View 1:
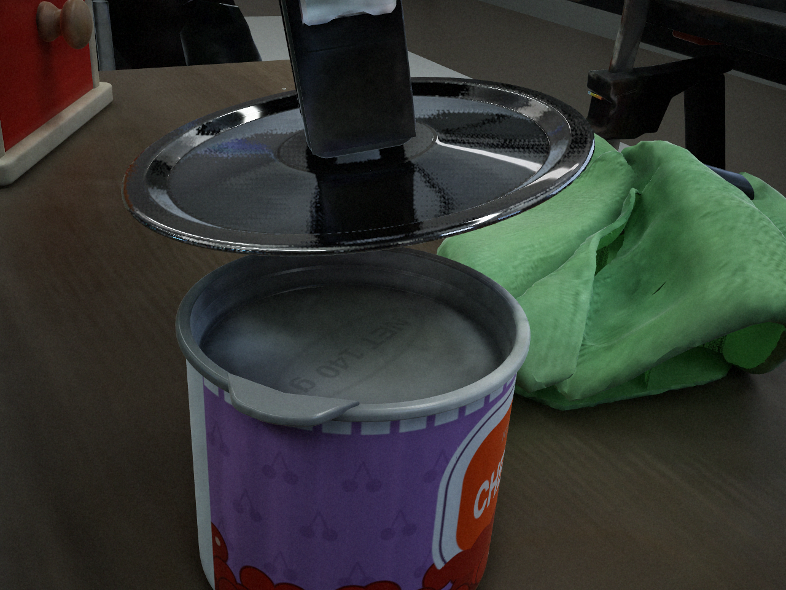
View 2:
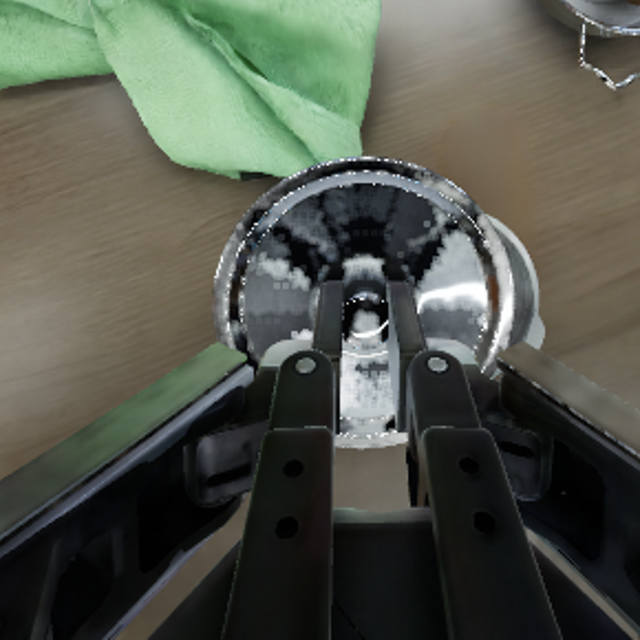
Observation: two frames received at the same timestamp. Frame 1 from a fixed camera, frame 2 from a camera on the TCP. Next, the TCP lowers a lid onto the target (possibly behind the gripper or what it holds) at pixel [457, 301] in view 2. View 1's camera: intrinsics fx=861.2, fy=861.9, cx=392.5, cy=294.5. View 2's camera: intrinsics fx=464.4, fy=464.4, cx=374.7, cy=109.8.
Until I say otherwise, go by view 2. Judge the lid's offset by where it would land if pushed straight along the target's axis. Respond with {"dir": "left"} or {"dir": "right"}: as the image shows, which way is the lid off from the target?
{"dir": "left"}

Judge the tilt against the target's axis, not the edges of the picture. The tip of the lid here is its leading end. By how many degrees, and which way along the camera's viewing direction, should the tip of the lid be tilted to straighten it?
9° away from the camera

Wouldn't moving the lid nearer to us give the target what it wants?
No

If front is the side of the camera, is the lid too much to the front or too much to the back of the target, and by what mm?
Too much to the front, 17 mm.
